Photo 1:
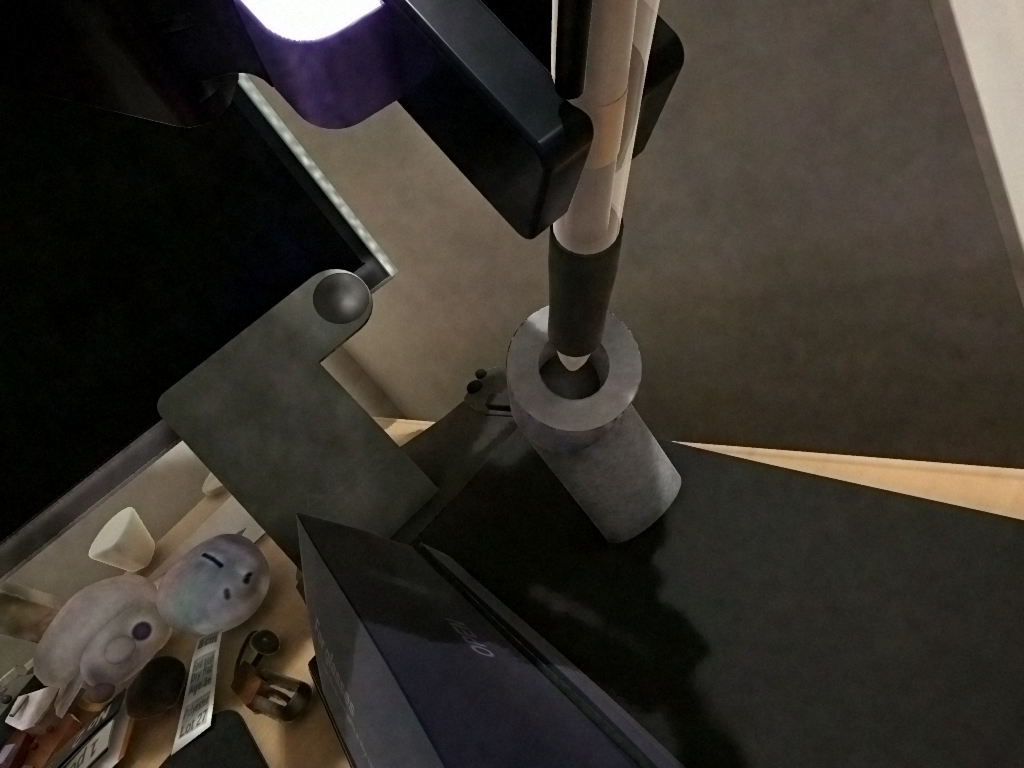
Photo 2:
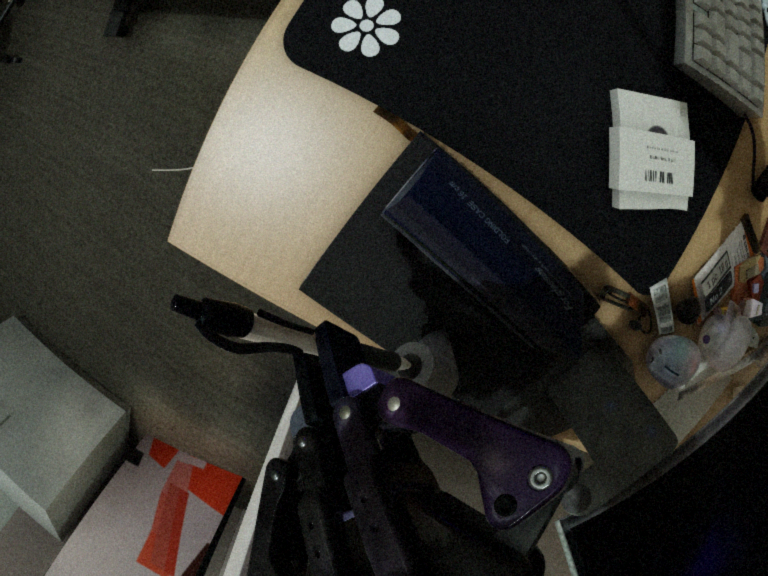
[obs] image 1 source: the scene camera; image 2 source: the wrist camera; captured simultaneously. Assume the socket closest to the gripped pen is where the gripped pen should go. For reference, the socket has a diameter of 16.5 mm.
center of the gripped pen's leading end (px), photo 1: (572, 363)
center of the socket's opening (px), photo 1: (573, 364)
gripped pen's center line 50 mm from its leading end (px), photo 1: (581, 245)
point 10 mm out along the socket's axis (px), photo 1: (577, 353)
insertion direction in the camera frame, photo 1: [0.02, 0.22, 0.97]
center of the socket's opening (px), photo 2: (409, 366)
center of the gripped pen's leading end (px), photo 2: (408, 365)
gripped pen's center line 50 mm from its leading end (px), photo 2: (357, 353)
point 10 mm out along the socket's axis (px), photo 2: (401, 362)
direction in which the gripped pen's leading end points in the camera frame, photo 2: [0.54, 0.29, 0.79]
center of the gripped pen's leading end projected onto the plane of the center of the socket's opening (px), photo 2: (410, 366)
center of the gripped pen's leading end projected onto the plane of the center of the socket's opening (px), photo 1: (572, 366)
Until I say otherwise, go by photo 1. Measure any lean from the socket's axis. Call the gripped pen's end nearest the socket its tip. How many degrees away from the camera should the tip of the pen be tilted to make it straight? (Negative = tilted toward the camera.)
6°
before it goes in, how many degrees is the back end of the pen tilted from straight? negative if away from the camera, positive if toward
-6°
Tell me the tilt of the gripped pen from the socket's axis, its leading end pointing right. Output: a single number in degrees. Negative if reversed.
4
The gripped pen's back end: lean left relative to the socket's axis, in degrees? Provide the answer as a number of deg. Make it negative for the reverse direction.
4
